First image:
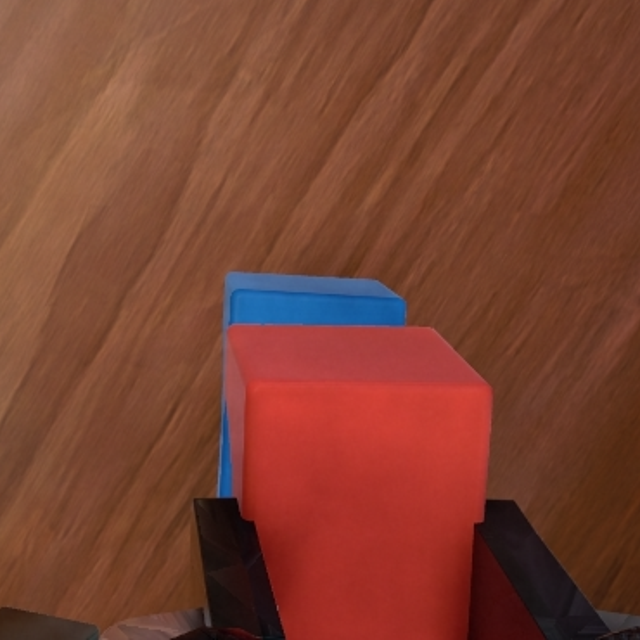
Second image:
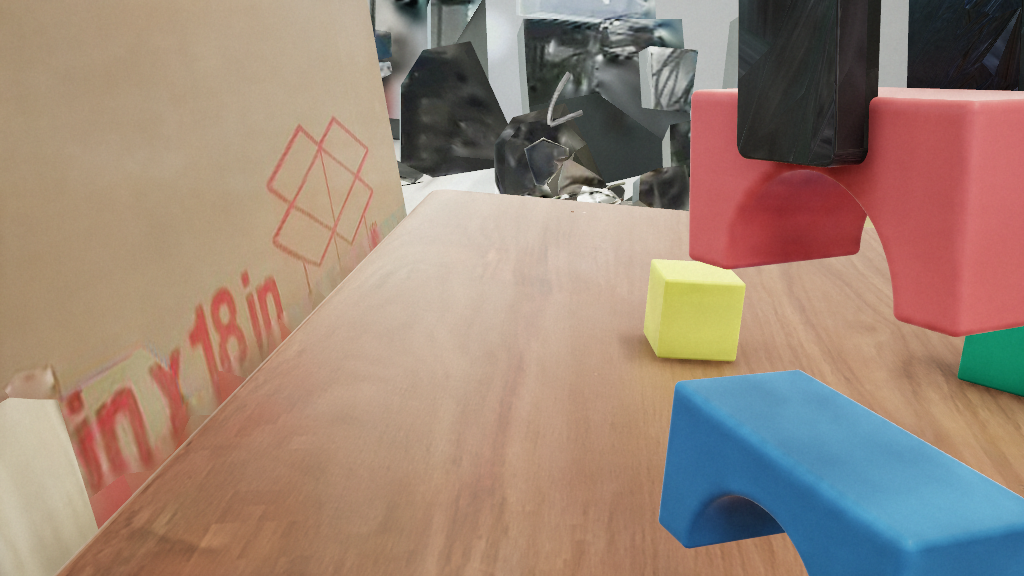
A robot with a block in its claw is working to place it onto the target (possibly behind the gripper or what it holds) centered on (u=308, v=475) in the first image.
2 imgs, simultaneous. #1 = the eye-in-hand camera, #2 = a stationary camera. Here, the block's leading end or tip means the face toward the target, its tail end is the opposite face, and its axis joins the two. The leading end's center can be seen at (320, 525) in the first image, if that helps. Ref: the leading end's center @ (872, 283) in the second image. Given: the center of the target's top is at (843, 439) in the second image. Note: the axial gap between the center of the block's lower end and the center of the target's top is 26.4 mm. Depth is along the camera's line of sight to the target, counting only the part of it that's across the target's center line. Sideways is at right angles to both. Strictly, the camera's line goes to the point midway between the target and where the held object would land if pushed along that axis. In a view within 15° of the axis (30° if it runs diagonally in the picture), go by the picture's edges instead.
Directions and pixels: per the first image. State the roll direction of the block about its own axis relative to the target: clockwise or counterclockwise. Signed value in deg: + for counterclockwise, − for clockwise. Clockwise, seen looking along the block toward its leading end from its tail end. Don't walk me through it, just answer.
+2
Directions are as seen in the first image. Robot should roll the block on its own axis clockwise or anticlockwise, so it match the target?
clockwise
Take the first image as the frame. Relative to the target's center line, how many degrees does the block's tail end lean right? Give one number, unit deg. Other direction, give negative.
+1
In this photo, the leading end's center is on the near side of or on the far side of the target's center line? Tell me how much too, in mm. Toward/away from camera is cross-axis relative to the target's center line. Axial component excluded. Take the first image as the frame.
0.1 mm to the far side
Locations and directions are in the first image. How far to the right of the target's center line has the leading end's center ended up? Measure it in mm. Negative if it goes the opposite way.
-0.8
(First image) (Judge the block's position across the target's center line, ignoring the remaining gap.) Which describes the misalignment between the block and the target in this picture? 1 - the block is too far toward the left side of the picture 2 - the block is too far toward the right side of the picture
1
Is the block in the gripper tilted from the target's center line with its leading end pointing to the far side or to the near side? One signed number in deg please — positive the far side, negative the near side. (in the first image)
-6
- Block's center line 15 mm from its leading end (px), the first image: (338, 569)
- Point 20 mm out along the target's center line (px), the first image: (321, 510)
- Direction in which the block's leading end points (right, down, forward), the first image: [0.01, -0.20, 0.98]
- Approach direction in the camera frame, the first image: [0.06, -0.10, 0.99]
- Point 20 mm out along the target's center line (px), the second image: (864, 323)
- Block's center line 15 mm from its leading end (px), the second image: (878, 187)
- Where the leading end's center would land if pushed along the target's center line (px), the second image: (845, 438)
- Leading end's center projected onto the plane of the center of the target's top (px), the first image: (303, 477)
